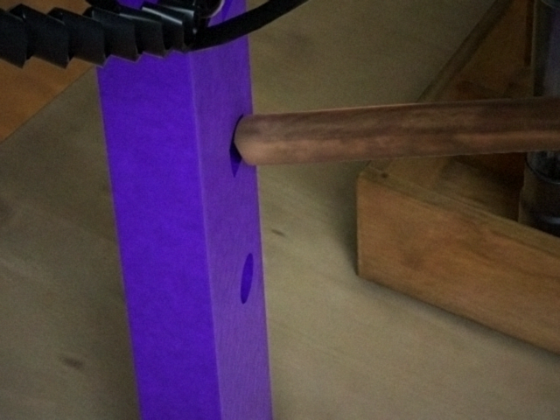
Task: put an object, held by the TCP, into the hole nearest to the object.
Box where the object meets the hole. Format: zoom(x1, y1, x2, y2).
zoom(200, 20, 410, 230)
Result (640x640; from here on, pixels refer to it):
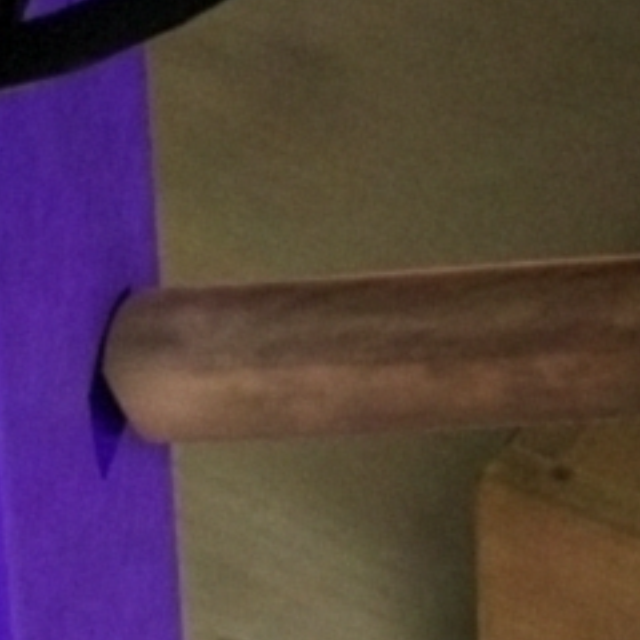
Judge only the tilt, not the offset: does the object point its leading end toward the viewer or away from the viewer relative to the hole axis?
Away
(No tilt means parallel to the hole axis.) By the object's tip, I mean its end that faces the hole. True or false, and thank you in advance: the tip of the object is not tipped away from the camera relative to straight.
False
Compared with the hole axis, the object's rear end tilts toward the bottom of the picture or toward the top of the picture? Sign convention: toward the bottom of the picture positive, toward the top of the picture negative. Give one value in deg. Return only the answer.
-9
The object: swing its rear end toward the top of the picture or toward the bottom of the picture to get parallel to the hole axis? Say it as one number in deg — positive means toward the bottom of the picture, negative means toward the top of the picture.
9
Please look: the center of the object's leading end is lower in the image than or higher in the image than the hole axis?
Higher
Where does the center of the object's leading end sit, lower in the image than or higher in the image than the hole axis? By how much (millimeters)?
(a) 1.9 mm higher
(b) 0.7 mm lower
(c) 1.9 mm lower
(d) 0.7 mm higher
a
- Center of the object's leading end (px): (133, 366)
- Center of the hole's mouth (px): (112, 382)
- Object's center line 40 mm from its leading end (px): (499, 351)
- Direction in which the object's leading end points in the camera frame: [-0.89, 0.02, 0.45]
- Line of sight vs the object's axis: 62°
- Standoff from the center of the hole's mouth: 2.0 mm
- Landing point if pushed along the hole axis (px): (114, 364)
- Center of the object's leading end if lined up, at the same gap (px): (132, 385)
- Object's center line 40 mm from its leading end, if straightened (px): (528, 419)
